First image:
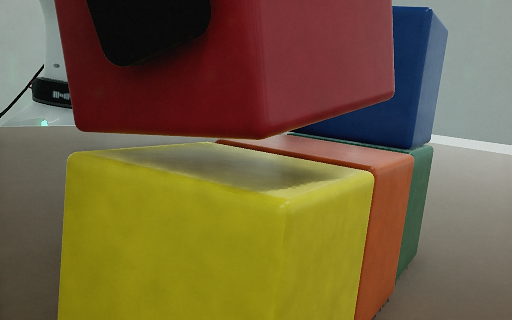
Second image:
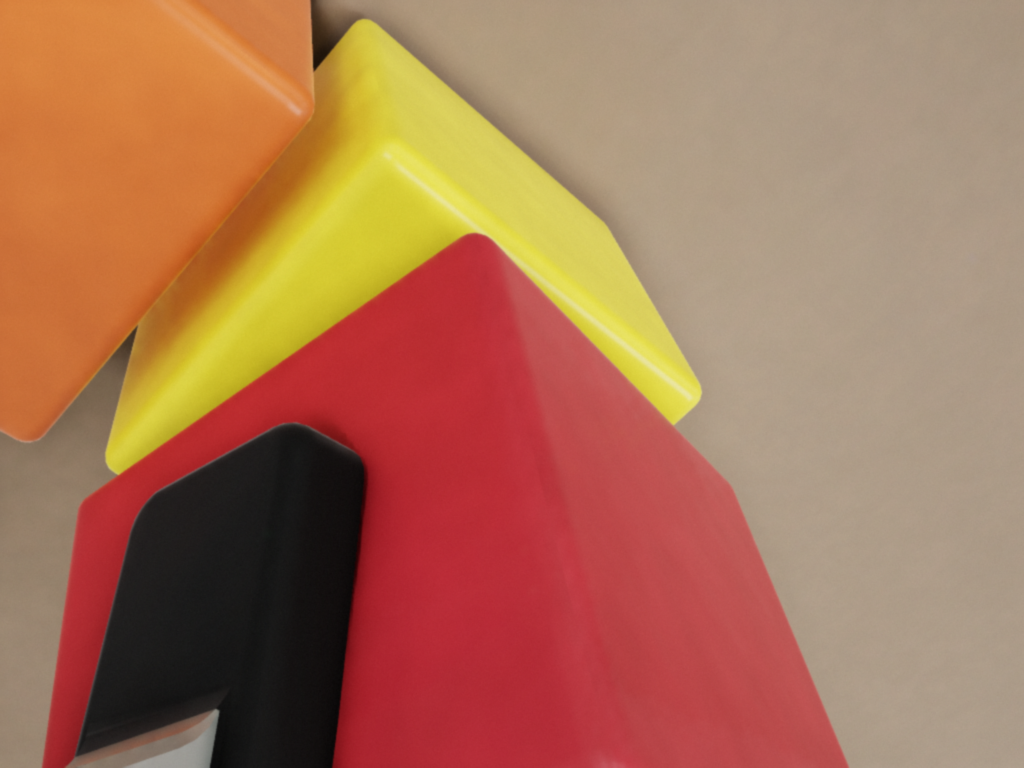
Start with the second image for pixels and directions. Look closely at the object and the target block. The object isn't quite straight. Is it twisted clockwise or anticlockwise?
clockwise
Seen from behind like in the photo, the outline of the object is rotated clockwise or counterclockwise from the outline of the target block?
clockwise
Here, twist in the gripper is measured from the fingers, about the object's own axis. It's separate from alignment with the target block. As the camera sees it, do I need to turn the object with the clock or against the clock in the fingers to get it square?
against
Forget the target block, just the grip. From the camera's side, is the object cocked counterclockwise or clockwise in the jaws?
clockwise
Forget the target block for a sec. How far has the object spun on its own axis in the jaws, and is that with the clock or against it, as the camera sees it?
6 degrees with the clock
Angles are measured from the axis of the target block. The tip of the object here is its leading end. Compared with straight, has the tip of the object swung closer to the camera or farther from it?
closer
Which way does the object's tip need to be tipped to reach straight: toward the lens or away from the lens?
Away from the lens, by 12°.
